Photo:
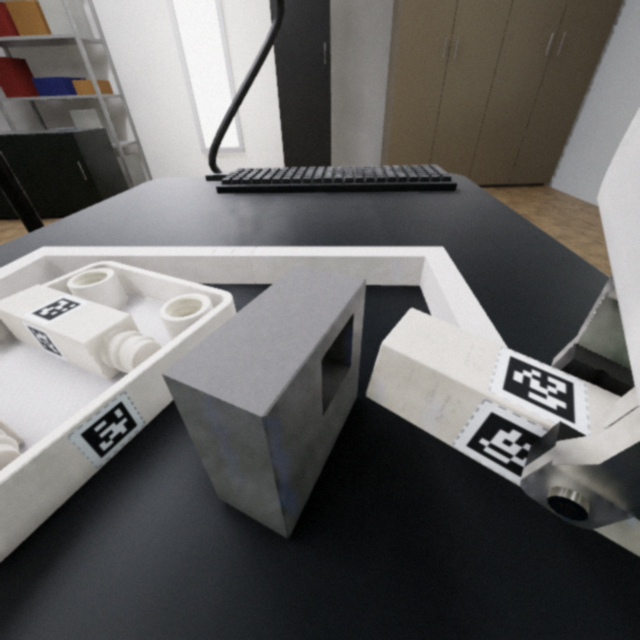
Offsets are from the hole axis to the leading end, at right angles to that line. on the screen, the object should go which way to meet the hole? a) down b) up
a
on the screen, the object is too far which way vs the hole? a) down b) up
b
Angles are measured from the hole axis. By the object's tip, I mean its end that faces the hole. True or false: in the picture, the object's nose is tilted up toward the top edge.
True
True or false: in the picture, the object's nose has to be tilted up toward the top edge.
False
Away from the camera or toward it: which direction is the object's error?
Away from the camera.
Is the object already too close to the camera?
No
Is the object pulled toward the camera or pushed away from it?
pushed
